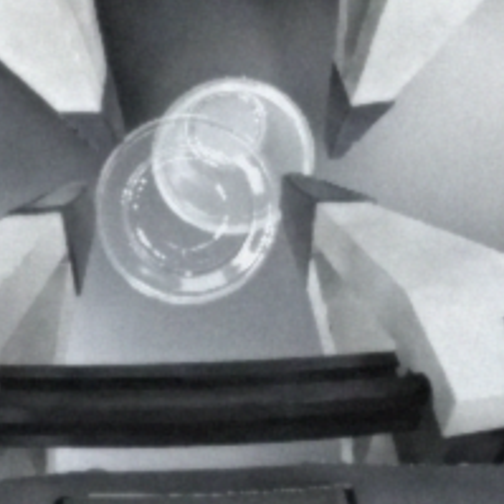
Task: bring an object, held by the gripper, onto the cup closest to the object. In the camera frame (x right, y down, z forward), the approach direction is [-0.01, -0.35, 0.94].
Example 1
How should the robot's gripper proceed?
Tilt the object's back end 18.4° away from the viewer, pivoting on its leading end. Move the object 0.0132 m to the right and 0.0075 m toward the viewer. Then guide it straight on.
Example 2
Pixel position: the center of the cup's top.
[233, 159]
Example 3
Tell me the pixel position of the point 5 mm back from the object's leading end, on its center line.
[187, 210]
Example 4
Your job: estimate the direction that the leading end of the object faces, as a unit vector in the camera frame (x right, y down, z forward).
[0.00, -0.03, 1.00]
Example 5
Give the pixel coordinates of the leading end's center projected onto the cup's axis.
[237, 175]
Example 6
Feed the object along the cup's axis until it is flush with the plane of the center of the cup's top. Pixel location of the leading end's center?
[187, 191]
